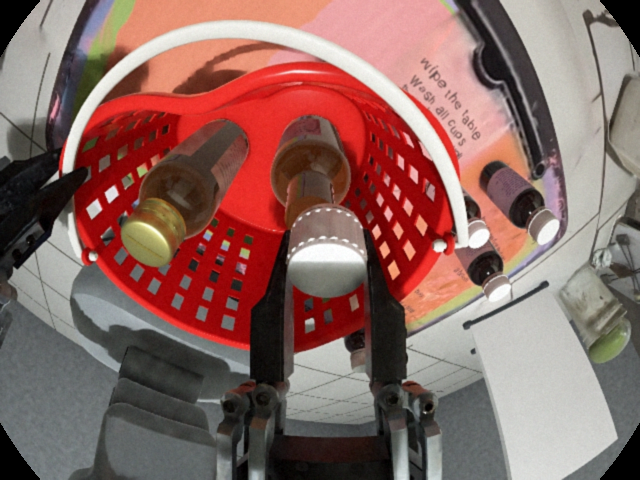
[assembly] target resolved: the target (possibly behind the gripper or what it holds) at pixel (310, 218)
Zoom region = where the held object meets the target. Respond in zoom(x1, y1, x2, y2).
zoom(270, 160, 400, 290)
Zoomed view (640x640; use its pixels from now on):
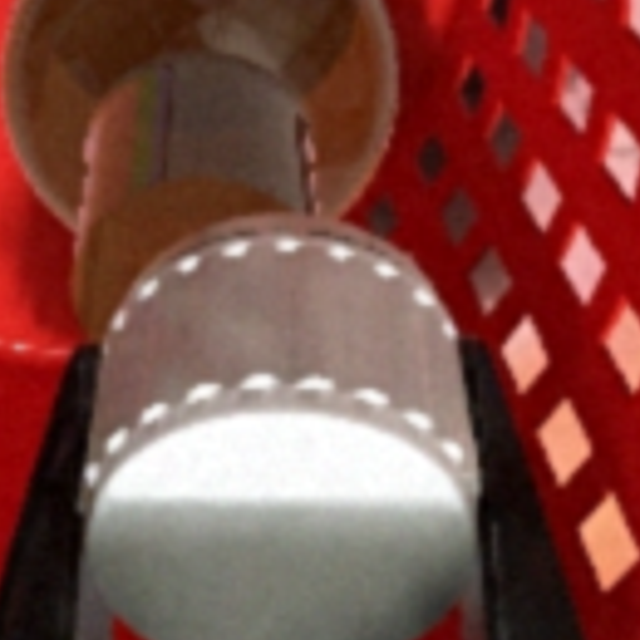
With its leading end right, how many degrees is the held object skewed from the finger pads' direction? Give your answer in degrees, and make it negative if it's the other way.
0
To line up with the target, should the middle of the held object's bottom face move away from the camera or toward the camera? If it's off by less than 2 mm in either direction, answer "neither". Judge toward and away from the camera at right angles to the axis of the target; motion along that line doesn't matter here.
toward
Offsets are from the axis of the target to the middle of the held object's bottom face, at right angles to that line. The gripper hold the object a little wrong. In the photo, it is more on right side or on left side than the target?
Right side
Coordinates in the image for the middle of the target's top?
[200, 290]
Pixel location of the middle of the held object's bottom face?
[282, 354]
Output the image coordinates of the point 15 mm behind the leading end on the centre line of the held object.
[281, 467]
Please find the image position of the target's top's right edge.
[330, 283]
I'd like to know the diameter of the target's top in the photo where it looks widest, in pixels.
254
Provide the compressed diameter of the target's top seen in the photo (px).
209
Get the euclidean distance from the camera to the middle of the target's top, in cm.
11.6 cm
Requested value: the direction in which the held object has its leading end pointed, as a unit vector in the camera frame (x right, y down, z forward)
[0.03, -0.64, 0.77]
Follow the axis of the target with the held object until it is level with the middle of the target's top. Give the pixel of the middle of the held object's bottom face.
[278, 317]
